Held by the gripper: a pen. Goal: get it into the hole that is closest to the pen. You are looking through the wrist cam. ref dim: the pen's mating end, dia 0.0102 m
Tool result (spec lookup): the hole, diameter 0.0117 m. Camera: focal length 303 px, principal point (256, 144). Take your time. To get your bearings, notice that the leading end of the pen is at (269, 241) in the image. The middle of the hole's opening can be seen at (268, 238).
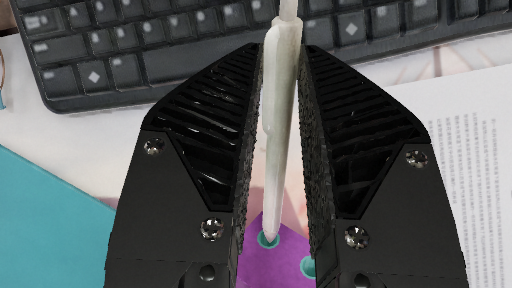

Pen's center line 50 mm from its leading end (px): (273, 188)
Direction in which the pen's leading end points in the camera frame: [-0.01, 0.75, 0.66]
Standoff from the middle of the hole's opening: 3.0 mm
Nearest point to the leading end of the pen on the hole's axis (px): (268, 235)
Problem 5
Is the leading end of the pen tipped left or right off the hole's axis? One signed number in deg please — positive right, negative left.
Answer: -1
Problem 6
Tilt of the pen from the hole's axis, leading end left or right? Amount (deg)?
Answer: Left, 1 degree
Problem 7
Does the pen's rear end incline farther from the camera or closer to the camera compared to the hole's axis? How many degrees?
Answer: Farther, 1 degree
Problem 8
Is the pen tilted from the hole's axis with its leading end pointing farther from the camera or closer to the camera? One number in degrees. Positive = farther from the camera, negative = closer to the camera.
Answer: -1
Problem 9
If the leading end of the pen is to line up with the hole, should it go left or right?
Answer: Left
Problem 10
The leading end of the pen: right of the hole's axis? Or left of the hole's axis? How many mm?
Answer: Right, 1.0 mm
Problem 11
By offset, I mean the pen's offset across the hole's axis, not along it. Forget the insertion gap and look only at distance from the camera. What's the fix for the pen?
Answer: Move it away from the camera.
